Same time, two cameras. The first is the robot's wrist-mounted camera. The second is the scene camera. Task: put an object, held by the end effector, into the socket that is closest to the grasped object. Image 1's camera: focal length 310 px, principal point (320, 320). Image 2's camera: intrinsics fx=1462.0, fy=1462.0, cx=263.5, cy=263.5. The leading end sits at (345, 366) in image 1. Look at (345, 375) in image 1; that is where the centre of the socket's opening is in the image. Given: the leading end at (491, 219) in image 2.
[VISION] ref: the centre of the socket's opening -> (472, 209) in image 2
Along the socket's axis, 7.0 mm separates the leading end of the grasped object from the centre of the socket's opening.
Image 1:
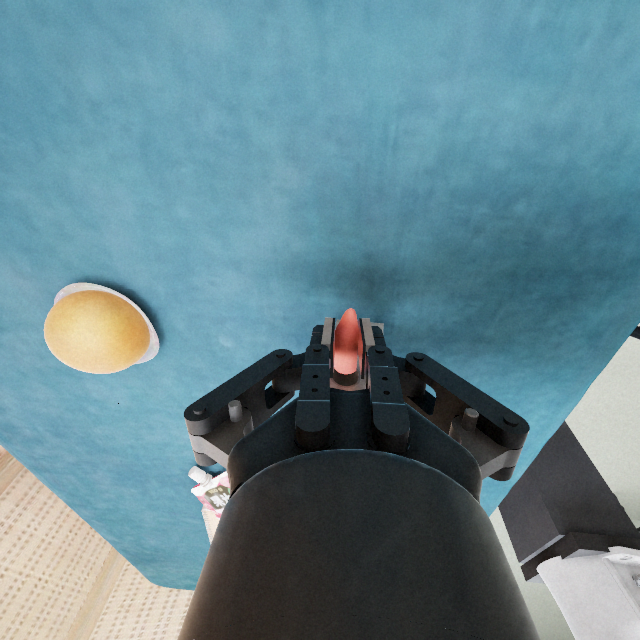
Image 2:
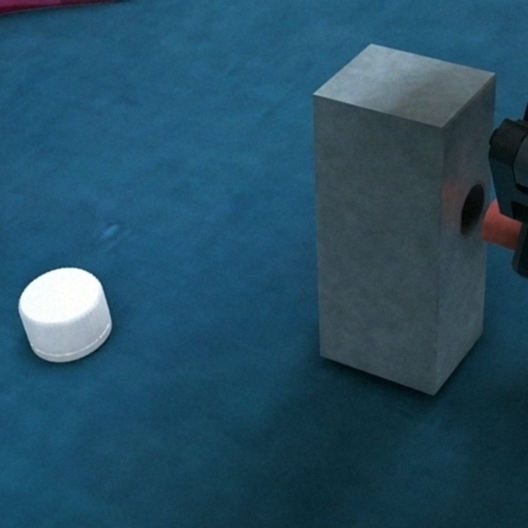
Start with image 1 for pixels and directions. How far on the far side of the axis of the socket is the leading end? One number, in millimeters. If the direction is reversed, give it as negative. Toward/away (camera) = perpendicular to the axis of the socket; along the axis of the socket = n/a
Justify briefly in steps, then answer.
Image 1: leading end at (345, 366), socket at (345, 375)
Image 2: leading end at (491, 219), socket at (472, 209)
Let g be the gap along the axis, d the offset away from image 1's camera, and s the offset to the right in image 1
s ≈ 0.0 mm
In image 1 it looks 6.3 mm out along the axis: 0.69 g + 0.73 d = 6.3
In image 2 it looks 7.1 mm out along the axis: 0.94 g + 0.22 d - 0.25 s = 7.1
Solving: g = 7.1 mm, d = 1.9 mm
Final answer: 1.9

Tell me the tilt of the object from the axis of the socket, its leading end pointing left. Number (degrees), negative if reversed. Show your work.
Leading end at (345, 366)
30 mm back along its center line: (347, 330)
If it were straight, that would be at (346, 331)
The difference has a component of 1.1 px right
At about 1.61 px/mm, that's 1.1 / 1.61 = 0.7 mm
Its tail end leans asin(0.7 / 30) = 1° that way, so its leading end points left
Final answer: 1

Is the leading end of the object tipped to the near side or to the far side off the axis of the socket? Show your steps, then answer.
If it were straight, the object would be seen about 45° from end-on
It's seen about 48° from end-on
Its tail end leans 48 - 45 = 3° to the far side, so its leading end points to the near side
Final answer: near side
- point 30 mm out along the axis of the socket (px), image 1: (346, 342)
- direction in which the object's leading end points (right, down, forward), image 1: [0.00, 0.83, 0.55]
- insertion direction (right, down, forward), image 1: [0.03, 0.80, 0.60]
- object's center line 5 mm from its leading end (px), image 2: (504, 224)
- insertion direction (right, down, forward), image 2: [-0.85, -0.28, 0.45]
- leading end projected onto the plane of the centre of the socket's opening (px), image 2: (472, 214)
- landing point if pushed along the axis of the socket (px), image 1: (345, 373)
